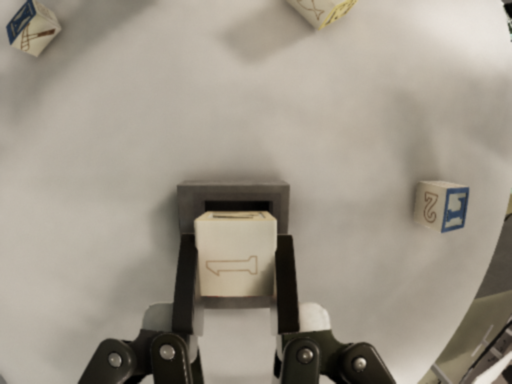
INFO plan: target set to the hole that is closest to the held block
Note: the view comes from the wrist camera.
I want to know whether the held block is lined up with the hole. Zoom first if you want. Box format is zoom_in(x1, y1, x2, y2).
zoom_in(150, 170, 290, 310)
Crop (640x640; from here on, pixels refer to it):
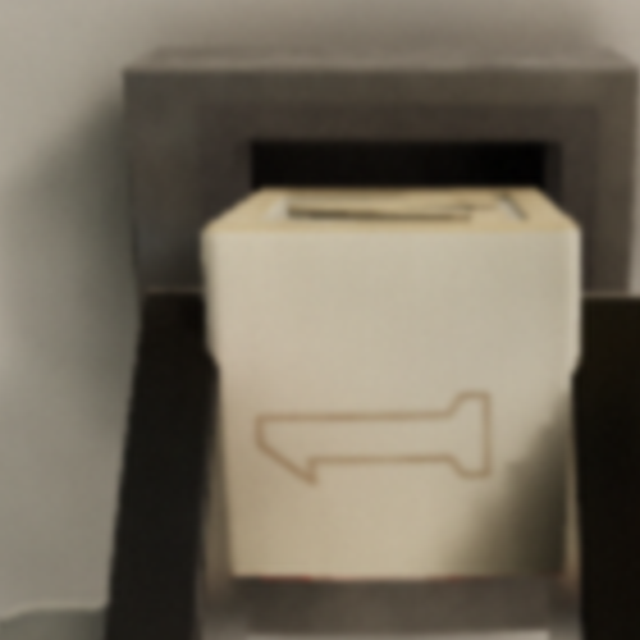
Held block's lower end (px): (399, 328)
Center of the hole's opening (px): (399, 297)
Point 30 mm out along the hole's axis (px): (402, 419)
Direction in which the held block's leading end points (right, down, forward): [-0.06, -0.02, 1.00]
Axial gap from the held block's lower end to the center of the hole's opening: 5 mm
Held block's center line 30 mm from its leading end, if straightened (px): (402, 466)
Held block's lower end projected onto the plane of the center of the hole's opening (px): (399, 311)
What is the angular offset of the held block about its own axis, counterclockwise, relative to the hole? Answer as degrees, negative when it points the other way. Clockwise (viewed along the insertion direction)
0
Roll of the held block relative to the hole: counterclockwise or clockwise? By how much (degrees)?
0°
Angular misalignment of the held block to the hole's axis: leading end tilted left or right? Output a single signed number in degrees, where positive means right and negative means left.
1
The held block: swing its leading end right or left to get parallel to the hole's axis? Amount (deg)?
Left, 1°
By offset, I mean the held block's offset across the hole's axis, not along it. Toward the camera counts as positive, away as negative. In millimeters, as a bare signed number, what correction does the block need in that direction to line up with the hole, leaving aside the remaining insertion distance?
2
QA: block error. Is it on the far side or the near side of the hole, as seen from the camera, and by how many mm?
Far side, 2 mm
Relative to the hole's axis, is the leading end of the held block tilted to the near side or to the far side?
Far side
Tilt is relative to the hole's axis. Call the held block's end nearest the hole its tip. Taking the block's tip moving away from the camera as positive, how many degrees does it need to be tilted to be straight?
-9°
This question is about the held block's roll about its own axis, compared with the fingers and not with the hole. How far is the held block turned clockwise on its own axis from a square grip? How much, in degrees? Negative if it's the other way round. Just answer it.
-1
